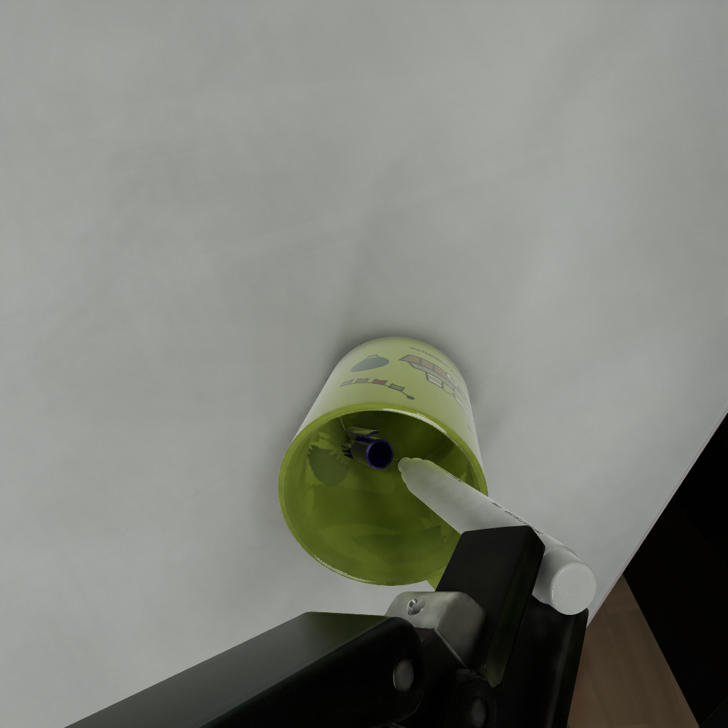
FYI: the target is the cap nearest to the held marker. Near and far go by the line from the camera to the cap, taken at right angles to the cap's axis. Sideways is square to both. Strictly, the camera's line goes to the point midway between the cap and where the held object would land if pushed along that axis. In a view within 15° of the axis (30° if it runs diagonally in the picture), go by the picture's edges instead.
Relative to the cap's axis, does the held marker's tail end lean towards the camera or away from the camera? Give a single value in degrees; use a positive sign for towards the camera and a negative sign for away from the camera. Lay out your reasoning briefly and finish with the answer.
Leading end at (400, 461)
50 mm back along its center line: (444, 493)
If it were straight, that would be at (459, 480)
The difference has a component of 10.1 px towards the camera
At about 2.3 px/mm, that's 10.1 / 2.3 = 4.4 mm
Its tail end leans asin(4.4 / 50) = 5° that way, so its leading end points away from the camera
Answer: 5
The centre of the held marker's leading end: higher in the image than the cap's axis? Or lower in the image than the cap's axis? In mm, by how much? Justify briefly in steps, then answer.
Leading end at (400, 461), cap at (380, 454)
Gap along the axis ≈ 23.0 mm
Pushed straight in, it lands at (379, 454)
Its miss has a component of 0.1 px down in the image
Scale that way ≈ 1.99 px/mm
Offset = 0.1 / 1.99 = 0.1 mm
Answer: 0.1 mm lower
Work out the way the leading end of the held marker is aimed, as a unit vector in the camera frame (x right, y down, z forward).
[-0.26, -0.05, 0.96]
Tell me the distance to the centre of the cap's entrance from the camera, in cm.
25.8 cm
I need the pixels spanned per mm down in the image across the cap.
2.0
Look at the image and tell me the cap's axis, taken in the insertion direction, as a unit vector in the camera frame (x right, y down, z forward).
[-0.38, 0.03, 0.93]
